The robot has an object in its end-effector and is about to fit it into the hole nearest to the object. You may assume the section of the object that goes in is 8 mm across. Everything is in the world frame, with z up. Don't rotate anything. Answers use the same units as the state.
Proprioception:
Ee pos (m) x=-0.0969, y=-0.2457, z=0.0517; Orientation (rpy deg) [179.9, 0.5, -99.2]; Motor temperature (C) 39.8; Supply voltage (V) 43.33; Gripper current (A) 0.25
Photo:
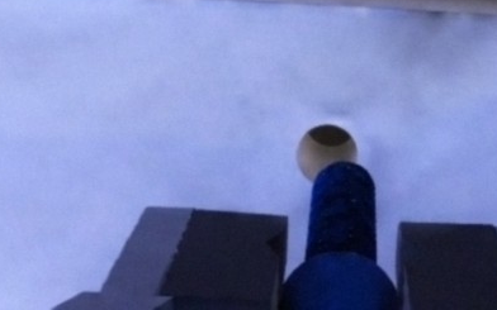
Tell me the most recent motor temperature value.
39.8 C
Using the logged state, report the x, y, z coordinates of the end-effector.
x=-0.0969, y=-0.2457, z=0.0517
